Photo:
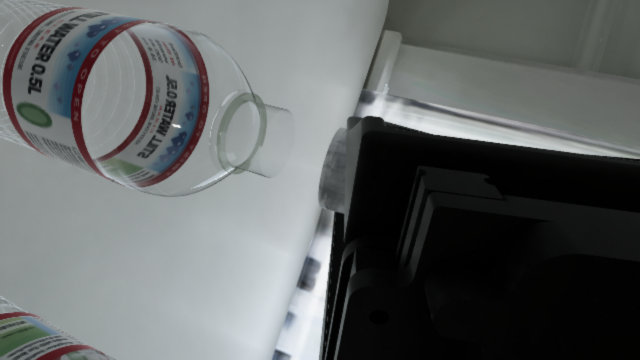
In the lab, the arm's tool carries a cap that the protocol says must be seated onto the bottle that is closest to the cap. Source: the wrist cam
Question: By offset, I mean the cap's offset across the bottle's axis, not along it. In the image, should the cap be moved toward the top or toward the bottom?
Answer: Top

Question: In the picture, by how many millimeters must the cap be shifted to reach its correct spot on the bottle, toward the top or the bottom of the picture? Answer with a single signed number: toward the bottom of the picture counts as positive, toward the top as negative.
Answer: -3 mm

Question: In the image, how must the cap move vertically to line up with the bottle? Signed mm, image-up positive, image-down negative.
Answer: +3 mm

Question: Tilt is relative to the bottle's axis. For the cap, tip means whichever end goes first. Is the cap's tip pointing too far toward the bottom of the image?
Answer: Yes

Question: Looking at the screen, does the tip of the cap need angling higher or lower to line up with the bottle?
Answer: Higher

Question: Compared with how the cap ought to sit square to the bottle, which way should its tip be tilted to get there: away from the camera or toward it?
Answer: Away from the camera

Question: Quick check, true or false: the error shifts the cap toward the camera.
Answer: False

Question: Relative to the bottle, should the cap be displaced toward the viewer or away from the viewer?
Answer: Toward the viewer

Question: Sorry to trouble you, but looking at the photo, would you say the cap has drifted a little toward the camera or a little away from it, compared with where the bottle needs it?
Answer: away
